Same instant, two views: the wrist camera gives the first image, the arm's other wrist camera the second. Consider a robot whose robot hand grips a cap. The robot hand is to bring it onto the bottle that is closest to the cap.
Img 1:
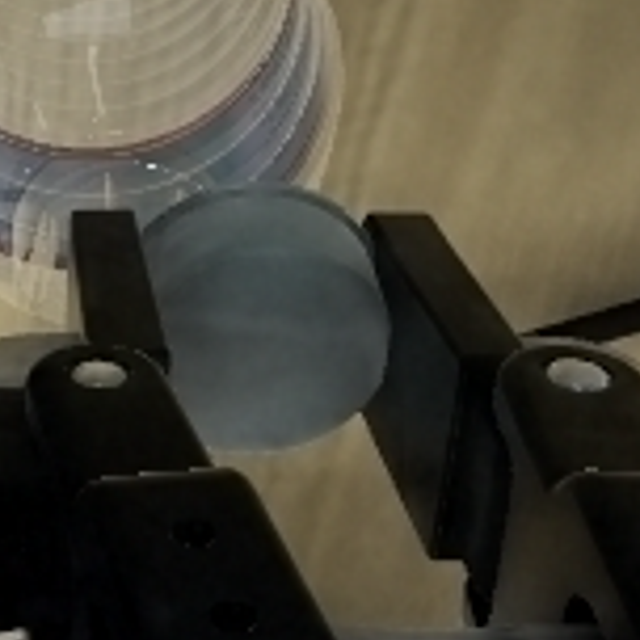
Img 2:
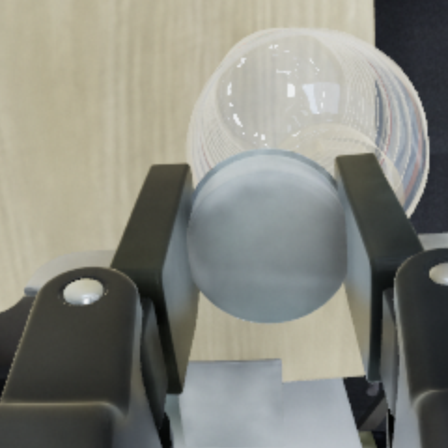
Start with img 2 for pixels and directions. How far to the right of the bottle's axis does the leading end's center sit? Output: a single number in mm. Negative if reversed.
-13.0
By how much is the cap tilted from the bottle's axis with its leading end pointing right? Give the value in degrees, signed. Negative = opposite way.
1
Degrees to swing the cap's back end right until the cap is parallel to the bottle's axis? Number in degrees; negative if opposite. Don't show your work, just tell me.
1
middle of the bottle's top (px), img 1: [125, 296]
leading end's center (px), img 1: [244, 294]
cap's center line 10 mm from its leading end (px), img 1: [258, 347]
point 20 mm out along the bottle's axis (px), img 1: [136, 407]
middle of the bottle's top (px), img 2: [337, 205]
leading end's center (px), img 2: [268, 227]
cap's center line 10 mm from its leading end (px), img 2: [269, 248]
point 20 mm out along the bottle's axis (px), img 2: [357, 244]
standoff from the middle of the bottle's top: 2.5 mm
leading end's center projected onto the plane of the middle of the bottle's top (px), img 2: [267, 222]
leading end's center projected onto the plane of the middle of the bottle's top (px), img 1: [242, 281]
